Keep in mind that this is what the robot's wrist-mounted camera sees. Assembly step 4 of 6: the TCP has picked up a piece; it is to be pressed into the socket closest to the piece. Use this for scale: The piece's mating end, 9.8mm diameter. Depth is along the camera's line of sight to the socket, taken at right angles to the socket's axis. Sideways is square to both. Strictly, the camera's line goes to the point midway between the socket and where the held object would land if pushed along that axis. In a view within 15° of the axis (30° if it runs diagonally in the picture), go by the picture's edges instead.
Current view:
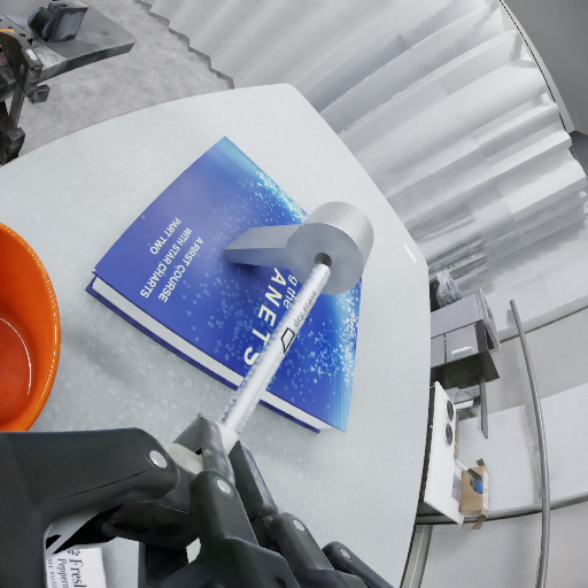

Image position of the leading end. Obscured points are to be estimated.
(322, 270)

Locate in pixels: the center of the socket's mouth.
(322, 260)

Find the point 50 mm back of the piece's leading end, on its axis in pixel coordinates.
(282, 337)

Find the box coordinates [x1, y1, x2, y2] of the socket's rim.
[314, 252, 331, 268]

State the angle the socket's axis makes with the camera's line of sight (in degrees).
34°

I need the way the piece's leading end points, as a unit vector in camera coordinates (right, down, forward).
[0.42, -0.65, 0.64]

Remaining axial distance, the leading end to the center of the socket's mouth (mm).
23.9 mm

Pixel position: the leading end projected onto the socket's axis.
(310, 280)

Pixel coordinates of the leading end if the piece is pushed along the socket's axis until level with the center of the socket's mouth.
(334, 251)

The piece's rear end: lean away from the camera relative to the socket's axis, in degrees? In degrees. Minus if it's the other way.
9

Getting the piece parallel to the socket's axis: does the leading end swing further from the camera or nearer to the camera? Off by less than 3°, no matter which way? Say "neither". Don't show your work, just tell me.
further

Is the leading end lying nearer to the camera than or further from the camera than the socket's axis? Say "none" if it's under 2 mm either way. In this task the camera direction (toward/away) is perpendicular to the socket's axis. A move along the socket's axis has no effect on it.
nearer

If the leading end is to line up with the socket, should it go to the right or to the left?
left

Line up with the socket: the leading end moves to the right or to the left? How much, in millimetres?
left, 2.8 mm
